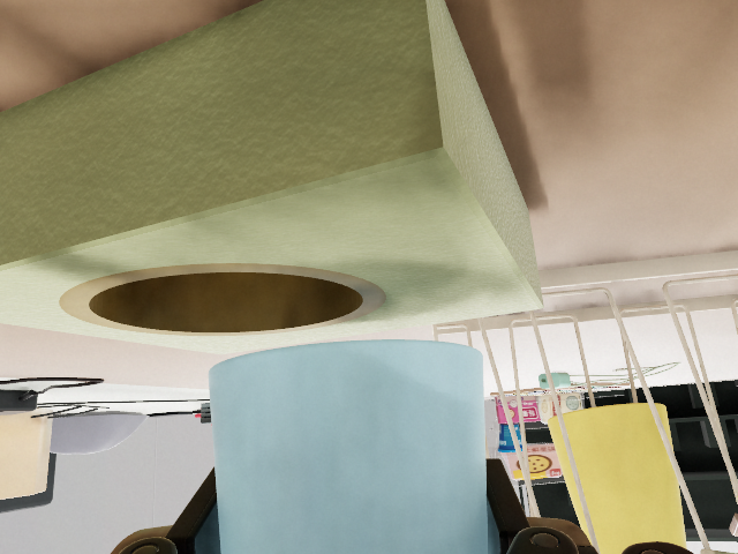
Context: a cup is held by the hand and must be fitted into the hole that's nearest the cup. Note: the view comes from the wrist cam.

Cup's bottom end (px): (346, 366)
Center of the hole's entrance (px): (233, 309)
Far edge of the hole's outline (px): (244, 332)
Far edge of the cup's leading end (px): (336, 384)
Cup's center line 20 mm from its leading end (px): (351, 442)
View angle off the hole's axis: 77°
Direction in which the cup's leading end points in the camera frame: [-0.07, -0.95, 0.31]
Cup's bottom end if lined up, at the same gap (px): (233, 376)
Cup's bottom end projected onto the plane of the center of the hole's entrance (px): (343, 299)
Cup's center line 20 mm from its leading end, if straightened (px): (351, 442)

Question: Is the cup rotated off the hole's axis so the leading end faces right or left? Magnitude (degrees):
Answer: 1° right

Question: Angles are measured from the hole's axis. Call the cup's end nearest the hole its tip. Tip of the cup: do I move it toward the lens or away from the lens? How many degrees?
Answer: Toward the lens, 3°

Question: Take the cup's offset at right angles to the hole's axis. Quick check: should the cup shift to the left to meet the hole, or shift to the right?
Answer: It should shift to the left.

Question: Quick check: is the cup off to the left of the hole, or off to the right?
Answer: It's off to the right.

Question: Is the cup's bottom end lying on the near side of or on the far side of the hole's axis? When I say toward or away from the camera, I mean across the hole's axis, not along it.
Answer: Near side
